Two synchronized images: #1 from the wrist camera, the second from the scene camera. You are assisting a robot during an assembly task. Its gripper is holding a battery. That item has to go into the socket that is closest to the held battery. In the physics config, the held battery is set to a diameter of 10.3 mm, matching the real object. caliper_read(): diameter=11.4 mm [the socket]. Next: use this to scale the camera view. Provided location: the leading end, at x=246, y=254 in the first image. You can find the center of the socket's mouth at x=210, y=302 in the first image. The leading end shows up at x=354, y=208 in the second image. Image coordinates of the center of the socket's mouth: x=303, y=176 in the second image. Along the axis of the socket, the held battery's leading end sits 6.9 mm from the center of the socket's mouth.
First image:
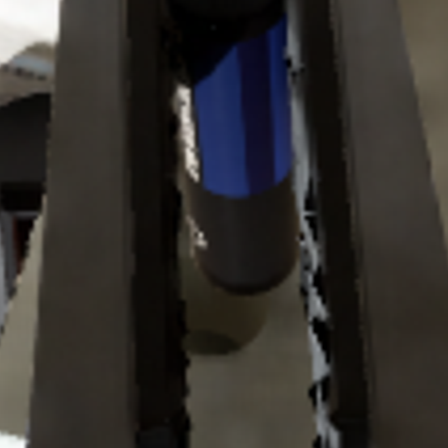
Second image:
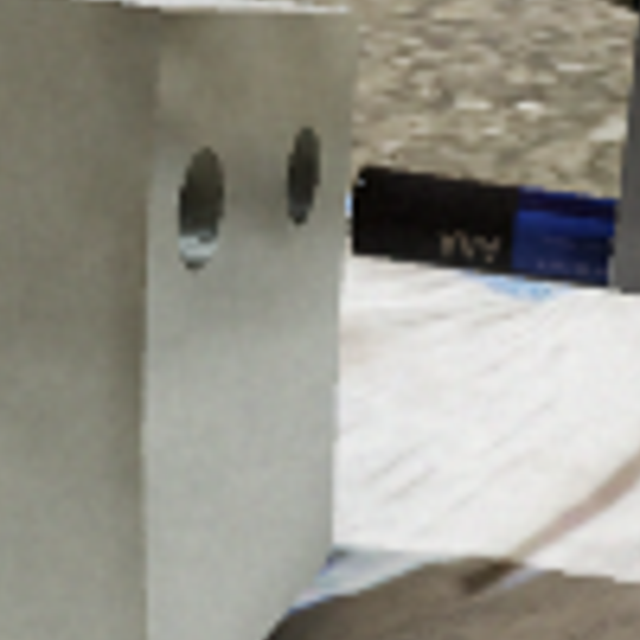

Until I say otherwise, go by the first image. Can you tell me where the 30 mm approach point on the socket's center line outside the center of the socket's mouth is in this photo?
x=227, y=146

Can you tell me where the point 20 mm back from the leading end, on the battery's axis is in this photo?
x=237, y=135

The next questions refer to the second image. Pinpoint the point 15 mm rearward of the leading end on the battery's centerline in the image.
x=488, y=228

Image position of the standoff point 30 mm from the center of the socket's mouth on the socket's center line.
x=565, y=208

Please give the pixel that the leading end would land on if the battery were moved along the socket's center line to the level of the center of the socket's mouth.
x=294, y=200

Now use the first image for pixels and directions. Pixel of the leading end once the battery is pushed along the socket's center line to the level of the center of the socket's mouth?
x=242, y=286

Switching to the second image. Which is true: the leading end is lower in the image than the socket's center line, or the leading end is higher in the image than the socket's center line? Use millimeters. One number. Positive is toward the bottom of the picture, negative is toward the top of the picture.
2.8

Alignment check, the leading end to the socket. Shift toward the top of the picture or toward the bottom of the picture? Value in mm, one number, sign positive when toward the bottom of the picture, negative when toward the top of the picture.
-2.8

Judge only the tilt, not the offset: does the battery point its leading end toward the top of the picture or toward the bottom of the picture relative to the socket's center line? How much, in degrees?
1° up

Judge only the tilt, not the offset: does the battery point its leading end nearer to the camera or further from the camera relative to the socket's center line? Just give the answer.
nearer

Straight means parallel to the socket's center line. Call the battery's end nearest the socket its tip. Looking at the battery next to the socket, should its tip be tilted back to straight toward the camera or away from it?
Its tip should be tilted back away from the camera.

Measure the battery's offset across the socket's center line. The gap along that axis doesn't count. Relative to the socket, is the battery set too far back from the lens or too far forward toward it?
Too far forward toward the lens, 2.2 mm.

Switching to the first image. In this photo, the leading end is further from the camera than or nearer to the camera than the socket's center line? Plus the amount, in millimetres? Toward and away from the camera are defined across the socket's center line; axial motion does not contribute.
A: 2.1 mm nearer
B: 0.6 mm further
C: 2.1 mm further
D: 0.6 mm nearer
C

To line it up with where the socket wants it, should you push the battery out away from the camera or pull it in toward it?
Pull in
